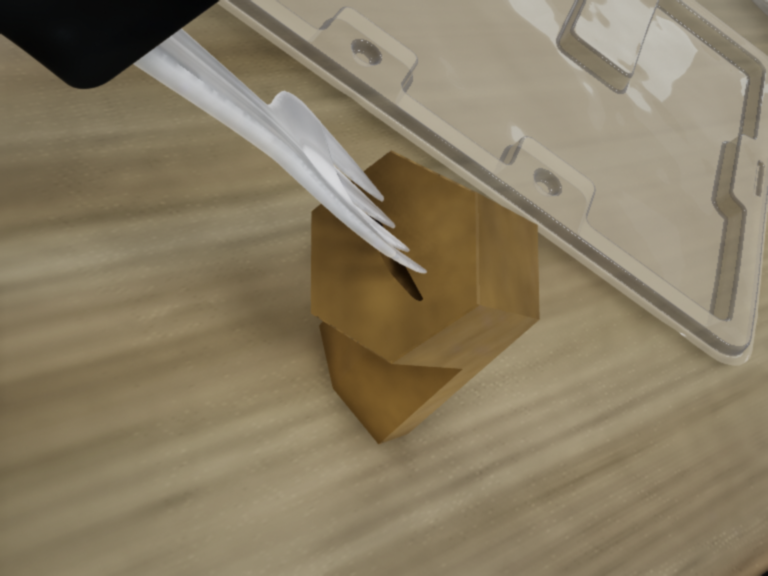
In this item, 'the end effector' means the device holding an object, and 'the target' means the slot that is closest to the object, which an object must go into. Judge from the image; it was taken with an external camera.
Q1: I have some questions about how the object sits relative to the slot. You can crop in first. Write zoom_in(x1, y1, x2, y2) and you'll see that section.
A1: zoom_in(100, 0, 540, 440)
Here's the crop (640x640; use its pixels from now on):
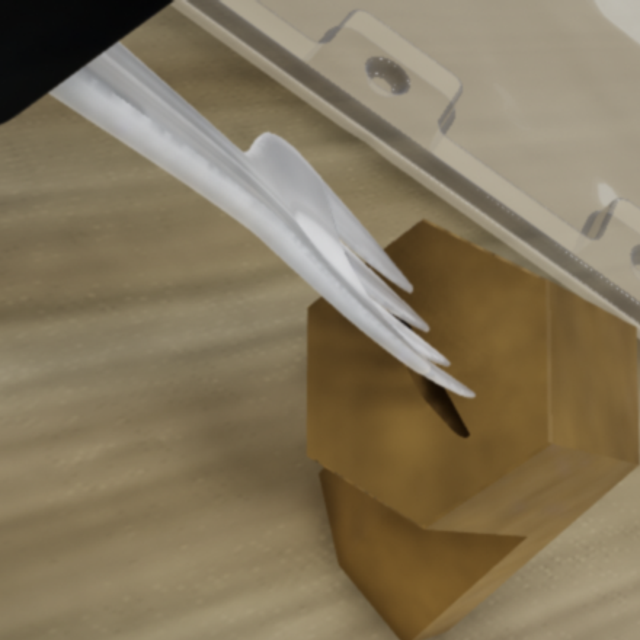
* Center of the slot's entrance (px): (421, 371)
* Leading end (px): (439, 344)
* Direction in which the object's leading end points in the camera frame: [0.25, 0.14, 0.96]
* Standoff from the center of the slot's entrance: 3 mm
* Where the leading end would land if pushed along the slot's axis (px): (449, 347)
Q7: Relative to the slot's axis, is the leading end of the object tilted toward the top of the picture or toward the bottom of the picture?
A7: Down
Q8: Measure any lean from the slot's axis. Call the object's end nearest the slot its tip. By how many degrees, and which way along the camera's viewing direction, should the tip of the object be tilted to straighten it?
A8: 11° toward the camera
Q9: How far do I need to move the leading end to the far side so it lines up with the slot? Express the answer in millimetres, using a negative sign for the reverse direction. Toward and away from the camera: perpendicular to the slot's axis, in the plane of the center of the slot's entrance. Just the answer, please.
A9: 3
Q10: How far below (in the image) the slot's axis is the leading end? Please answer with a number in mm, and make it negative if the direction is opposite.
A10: -4
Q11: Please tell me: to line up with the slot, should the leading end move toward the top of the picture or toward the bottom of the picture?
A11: Down
